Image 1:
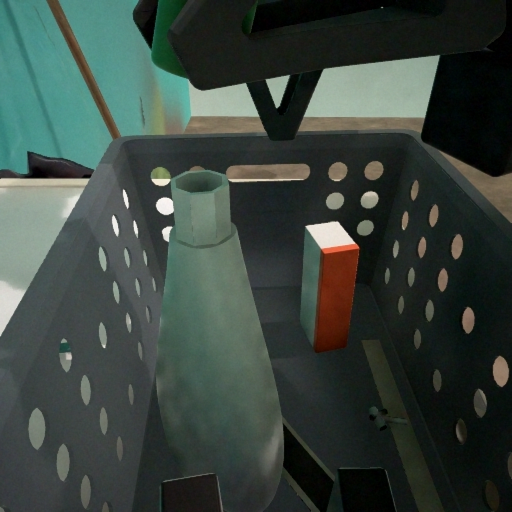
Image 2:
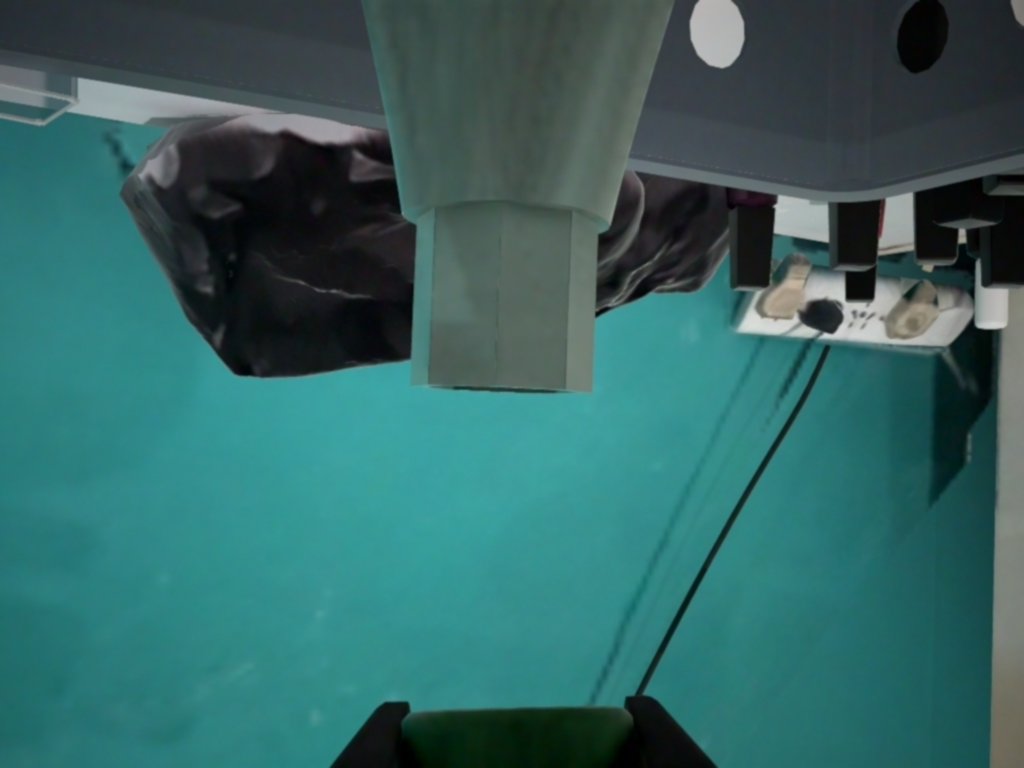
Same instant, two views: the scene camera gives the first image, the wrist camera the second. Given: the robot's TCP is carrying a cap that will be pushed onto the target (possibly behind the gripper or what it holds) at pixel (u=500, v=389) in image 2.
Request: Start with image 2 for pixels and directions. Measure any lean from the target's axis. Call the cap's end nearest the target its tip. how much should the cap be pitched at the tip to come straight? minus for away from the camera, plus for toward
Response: +15°

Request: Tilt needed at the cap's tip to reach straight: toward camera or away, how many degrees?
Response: Toward, 15°

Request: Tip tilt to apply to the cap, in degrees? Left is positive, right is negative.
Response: -3°

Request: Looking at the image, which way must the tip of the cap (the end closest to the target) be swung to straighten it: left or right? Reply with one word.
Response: right

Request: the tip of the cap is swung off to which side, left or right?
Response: left

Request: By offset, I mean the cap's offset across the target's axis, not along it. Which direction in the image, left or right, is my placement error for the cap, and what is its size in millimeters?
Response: Right, 2.8 mm
